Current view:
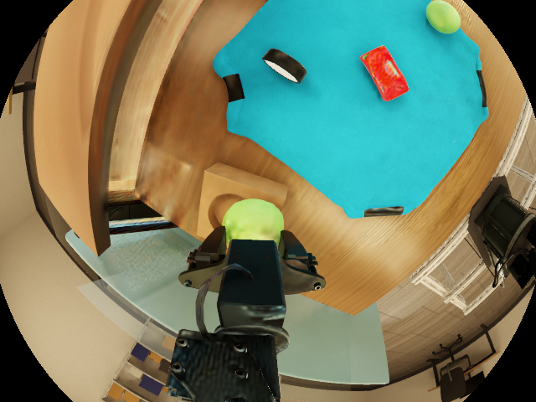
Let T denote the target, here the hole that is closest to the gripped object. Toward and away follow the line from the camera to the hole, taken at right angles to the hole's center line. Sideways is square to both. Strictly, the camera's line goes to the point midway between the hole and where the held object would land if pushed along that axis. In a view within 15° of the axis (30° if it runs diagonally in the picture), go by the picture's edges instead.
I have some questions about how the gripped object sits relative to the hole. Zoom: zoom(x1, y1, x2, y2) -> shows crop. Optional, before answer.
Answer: zoom(150, 130, 310, 290)
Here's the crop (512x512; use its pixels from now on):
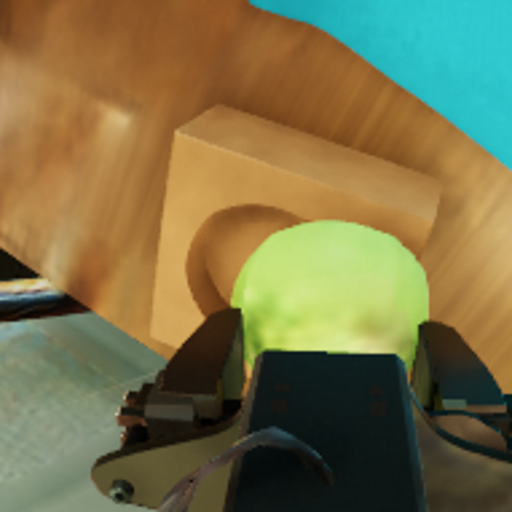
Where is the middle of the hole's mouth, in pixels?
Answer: (267, 290)
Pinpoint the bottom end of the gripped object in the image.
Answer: (332, 309)
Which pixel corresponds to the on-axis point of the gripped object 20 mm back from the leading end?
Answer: (331, 348)
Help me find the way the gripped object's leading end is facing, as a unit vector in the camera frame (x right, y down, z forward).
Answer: [-0.06, -0.45, 0.89]
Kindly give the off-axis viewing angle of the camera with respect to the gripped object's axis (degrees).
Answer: 34.4°
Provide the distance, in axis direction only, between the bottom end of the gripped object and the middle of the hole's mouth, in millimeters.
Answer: 15.1 mm
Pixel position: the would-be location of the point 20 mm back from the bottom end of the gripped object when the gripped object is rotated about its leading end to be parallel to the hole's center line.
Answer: (315, 347)
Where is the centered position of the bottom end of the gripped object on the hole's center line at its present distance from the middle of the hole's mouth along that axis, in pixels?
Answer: (253, 313)
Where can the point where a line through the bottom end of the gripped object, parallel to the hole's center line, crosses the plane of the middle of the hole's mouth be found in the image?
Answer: (343, 285)
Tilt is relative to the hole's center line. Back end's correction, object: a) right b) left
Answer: b
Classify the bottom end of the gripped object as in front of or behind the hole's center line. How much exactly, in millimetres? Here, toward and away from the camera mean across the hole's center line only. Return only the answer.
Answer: In front, 17.1 mm
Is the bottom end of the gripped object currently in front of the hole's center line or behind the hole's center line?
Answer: In front
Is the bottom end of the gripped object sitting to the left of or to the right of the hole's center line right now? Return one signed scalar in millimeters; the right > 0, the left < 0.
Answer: 22.0
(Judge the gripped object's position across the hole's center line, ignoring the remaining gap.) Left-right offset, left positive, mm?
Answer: -22.0 mm
